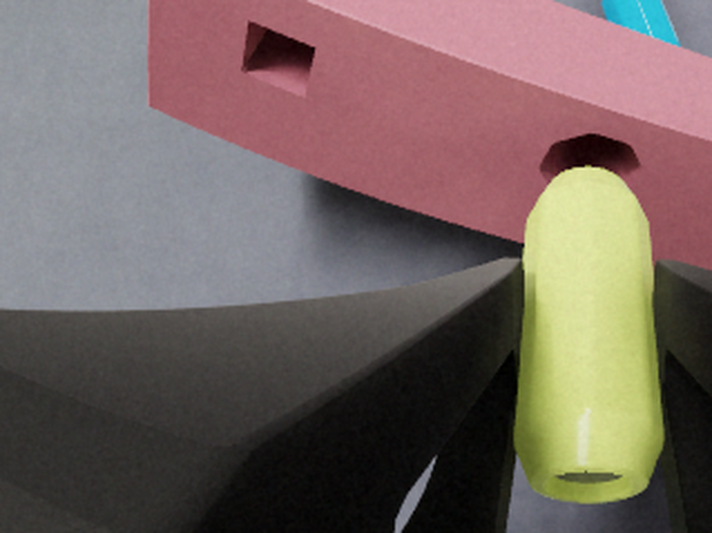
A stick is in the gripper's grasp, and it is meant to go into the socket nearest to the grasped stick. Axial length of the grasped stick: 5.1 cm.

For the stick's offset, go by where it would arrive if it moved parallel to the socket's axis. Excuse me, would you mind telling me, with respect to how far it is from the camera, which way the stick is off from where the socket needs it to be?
Too near the camera
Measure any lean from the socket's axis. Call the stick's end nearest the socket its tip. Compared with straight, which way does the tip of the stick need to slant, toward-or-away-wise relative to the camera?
Toward the camera
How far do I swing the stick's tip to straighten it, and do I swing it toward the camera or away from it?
6°, toward the camera
